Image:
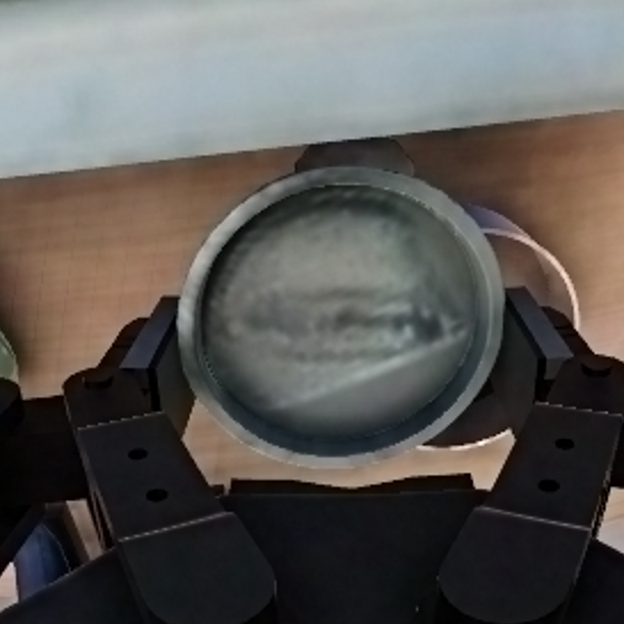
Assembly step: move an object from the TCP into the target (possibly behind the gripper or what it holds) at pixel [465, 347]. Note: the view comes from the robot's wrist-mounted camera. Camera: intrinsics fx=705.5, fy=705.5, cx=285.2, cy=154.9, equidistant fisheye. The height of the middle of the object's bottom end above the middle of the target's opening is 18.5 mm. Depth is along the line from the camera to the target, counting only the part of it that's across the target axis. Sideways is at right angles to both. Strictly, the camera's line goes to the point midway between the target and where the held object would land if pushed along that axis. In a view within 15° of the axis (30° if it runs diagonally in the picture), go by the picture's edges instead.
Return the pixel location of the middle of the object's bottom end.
(340,315)
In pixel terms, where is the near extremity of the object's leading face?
(278,196)
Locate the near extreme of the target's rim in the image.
(419,246)
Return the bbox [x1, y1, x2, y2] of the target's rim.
[347, 234, 575, 445]
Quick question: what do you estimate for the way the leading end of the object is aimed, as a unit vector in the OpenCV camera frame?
[-0.05, -0.18, 0.98]
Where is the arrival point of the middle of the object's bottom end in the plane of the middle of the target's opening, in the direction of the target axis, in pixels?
(331,283)
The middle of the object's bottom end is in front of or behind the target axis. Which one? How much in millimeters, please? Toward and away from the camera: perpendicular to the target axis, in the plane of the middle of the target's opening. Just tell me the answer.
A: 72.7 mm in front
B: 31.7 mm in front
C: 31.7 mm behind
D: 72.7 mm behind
B
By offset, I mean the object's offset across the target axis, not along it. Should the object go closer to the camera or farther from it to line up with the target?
Farther
